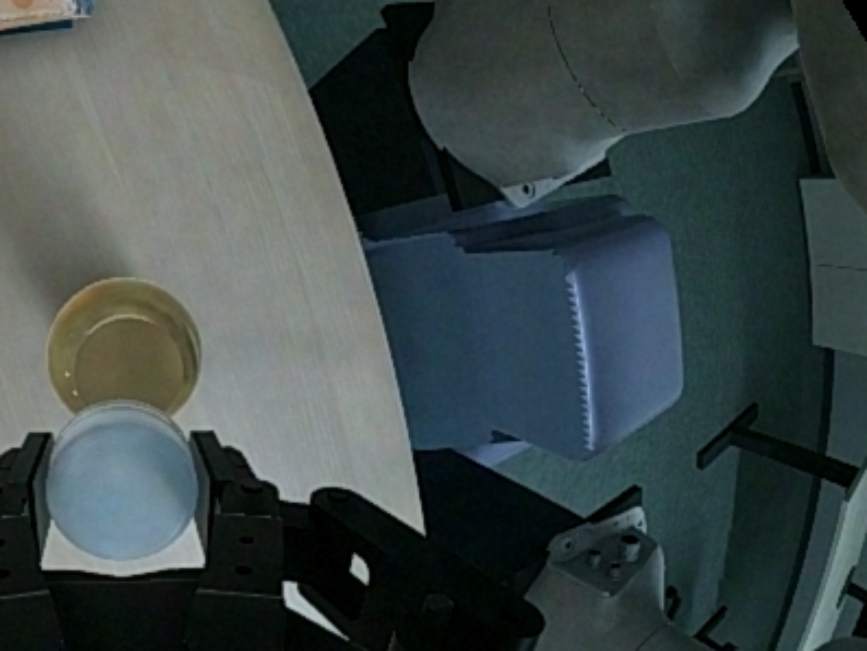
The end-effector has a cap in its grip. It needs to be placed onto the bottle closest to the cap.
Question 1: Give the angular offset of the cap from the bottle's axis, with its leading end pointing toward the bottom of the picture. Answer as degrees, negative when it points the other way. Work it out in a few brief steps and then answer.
Leading end at (121, 467)
20 mm back along its center line: (122, 498)
If it were straight, that would be at (123, 492)
The difference has a component of 5.9 px toward the bottom of the picture
At about 3.66 px/mm, that's 5.9 / 3.66 = 1.6 mm
Its tail end leans asin(1.6 / 20) = 5° that way, so its leading end points toward the top of the picture
So: -5
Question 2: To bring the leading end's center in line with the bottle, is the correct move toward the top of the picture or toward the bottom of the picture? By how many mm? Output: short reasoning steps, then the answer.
Leading end at (121, 467), bottle at (128, 372)
Gap along the axis ≈ 23.6 mm
Pushed straight on, it lands at (119, 445)
Its miss has a component of 72.8 px toward the bottom of the picture
Scale that way ≈ 3.01 px/mm
Offset = 72.8 / 3.01 = 24.2 mm
So: up, 24.2 mm
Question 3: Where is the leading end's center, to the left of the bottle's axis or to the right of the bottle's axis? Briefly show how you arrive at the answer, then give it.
Leading end at (121, 467), bottle at (128, 372)
Gap along the axis ≈ 23.6 mm
Pushed straight on, it lands at (119, 445)
Its miss has a component of 10.4 px to the left
Scale that way ≈ 3.07 px/mm
Offset = 10.4 / 3.07 = 3.4 mm
So: left
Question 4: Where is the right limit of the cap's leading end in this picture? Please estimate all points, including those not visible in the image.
(192, 465)
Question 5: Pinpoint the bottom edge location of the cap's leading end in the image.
(123, 529)
